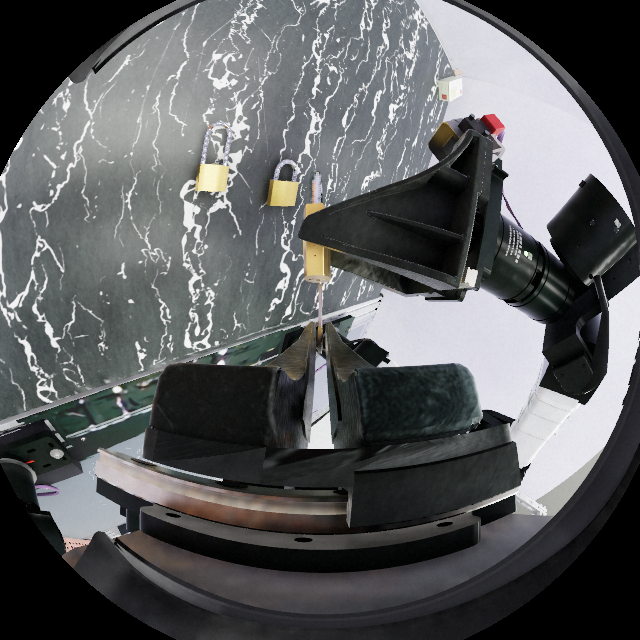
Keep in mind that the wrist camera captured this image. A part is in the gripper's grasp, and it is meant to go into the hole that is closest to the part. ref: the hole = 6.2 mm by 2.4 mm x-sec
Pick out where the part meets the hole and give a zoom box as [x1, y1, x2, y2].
[260, 260, 360, 360]
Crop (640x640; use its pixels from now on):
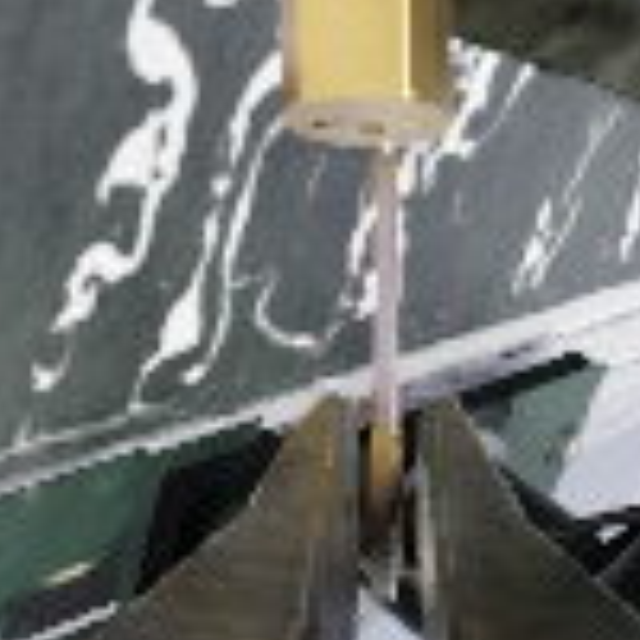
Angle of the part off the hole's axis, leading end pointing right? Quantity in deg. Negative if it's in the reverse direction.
0.9
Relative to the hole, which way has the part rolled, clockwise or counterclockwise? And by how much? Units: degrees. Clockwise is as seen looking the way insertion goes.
Unclear from this view: somewhere between 14.0° clockwise and 39.0° counterclockwise. A closer look or another angle would help.
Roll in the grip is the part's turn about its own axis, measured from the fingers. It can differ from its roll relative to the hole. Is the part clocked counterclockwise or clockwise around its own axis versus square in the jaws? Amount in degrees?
Can't tell exactly from this view: probably between 21.0° clockwise and 32.0° counterclockwise. A closer look or another angle would help.
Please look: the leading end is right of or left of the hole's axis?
Right
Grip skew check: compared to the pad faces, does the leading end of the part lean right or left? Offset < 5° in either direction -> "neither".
neither
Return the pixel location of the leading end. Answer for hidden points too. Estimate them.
[386, 150]
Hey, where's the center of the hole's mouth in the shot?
[369, 128]
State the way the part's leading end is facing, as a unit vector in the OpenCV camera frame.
[0.00, -1.00, -0.02]
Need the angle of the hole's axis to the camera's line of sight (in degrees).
85.4°
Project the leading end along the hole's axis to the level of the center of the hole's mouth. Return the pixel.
[385, 128]
